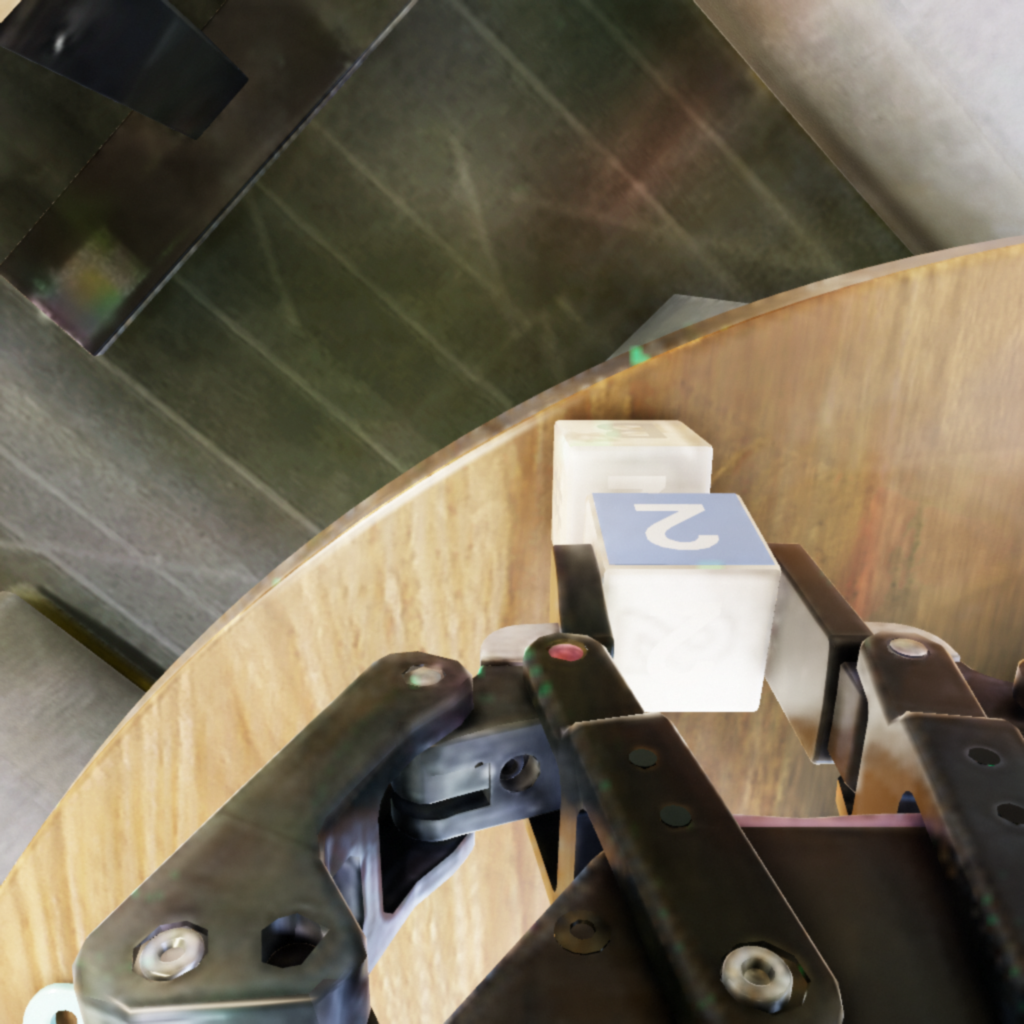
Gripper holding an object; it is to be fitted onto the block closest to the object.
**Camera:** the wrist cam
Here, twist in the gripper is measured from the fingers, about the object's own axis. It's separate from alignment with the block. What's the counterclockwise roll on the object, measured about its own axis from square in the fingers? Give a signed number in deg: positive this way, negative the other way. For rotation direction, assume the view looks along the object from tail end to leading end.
0
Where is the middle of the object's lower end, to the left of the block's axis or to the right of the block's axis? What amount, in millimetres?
Right, 2 mm
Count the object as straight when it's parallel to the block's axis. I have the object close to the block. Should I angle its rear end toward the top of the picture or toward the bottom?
Top
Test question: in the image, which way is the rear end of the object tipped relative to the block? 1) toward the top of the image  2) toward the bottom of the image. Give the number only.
2
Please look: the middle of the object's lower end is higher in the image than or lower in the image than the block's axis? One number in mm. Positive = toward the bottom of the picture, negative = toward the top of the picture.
+6
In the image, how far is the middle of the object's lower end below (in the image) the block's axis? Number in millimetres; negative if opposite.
+6
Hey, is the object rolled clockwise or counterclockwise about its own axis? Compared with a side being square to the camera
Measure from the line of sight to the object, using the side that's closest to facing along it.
Clockwise
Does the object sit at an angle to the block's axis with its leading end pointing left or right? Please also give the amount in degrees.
Right, 1°
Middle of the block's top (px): (637, 516)
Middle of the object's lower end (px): (656, 559)
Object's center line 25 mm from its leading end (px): (679, 629)
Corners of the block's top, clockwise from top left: (567, 444), (714, 445), (704, 584), (563, 585)
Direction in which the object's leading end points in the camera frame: [-0.03, -0.44, 0.90]
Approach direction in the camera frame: [-0.05, -0.27, 0.96]
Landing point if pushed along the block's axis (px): (647, 545)
